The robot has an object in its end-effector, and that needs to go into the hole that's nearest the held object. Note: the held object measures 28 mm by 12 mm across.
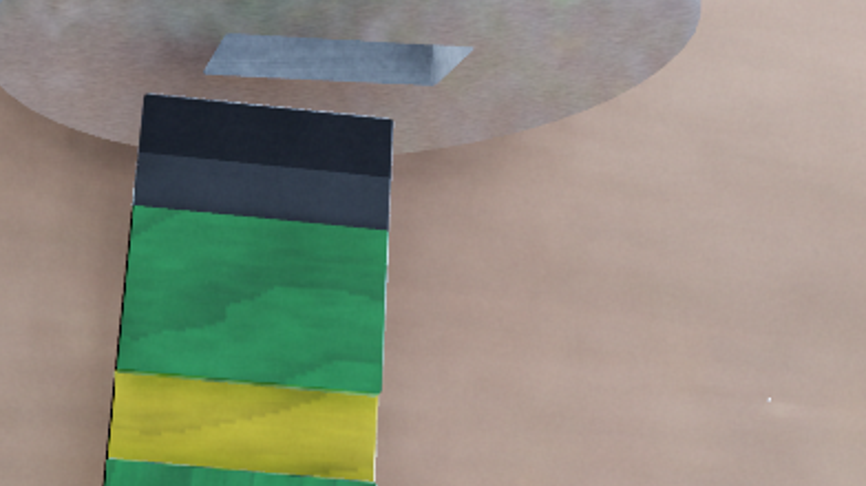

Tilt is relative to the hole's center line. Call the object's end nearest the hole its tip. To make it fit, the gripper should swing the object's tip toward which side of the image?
Left
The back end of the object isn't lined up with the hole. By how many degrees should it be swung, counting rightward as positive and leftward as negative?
+6°
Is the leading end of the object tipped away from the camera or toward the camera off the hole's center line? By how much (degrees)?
away, 1°
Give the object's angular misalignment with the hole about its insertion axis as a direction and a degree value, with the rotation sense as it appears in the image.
anticlockwise 8 deg
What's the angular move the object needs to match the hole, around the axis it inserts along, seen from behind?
8 degrees clockwise
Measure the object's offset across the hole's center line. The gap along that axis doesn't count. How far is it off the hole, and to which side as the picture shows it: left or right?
8.7 mm to the left
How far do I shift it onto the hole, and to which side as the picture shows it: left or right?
8.7 mm to the right
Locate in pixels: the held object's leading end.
(264, 121)
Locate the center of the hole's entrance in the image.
(336, 61)
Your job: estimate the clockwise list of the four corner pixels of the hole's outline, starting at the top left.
(226, 33), (475, 47), (434, 85), (201, 74)
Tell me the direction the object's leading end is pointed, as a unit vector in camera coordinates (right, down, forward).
[0.08, -0.94, 0.33]
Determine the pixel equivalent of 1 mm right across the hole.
8.6
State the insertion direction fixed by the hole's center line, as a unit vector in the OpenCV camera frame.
[-0.03, -0.94, 0.33]
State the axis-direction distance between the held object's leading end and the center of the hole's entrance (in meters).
0.0071 m
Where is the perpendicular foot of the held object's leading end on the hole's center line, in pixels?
(339, 119)
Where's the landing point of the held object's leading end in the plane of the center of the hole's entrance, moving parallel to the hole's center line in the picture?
(261, 63)
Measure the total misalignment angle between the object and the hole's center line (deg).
6°
